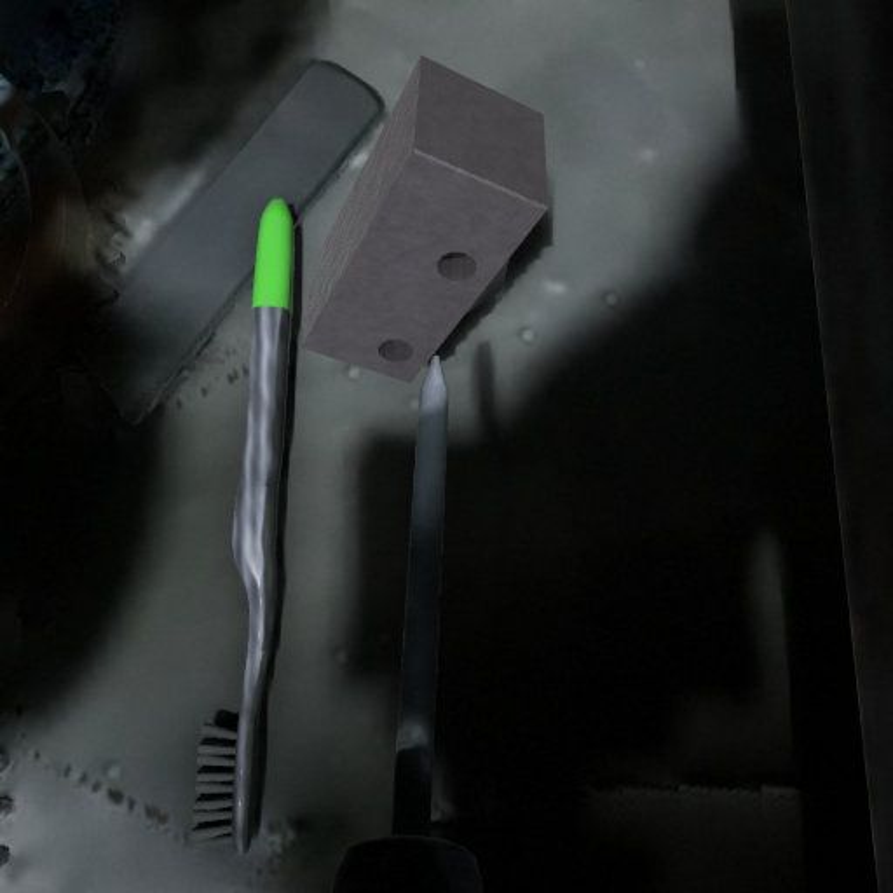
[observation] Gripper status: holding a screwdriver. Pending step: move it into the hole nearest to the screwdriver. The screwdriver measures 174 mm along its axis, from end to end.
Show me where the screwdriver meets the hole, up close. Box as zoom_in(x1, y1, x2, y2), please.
zoom_in(230, 130, 650, 550)
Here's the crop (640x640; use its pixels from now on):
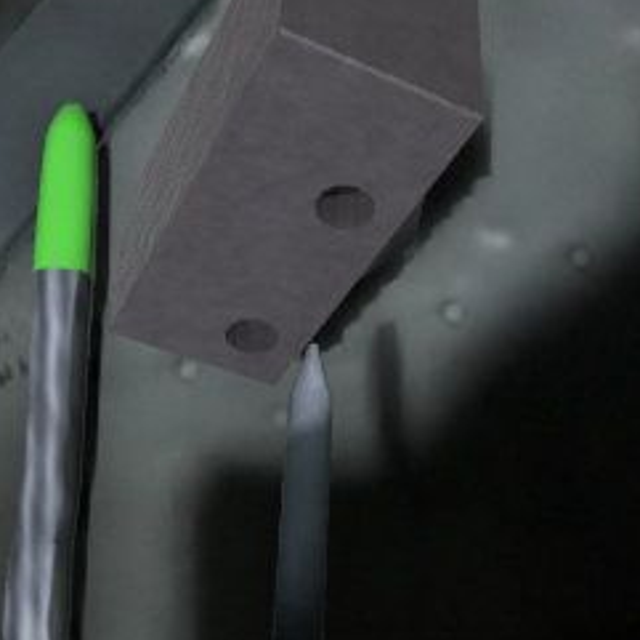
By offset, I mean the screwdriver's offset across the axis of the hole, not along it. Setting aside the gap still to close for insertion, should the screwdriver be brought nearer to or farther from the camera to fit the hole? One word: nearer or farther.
farther
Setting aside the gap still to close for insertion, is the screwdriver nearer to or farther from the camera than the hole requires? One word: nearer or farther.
nearer
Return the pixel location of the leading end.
[313, 346]
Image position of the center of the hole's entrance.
[344, 207]
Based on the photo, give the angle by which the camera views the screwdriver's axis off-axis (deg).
51°
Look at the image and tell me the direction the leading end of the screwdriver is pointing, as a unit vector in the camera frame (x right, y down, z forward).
[0.03, -0.84, 0.55]
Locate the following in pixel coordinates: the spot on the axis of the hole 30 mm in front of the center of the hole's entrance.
[339, 388]
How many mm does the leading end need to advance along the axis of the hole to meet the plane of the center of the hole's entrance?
27.3 mm
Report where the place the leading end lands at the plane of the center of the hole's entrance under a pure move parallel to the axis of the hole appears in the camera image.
[321, 181]
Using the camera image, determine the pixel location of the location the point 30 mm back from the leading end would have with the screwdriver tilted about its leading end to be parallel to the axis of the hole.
[303, 569]
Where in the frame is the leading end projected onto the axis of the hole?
[339, 370]
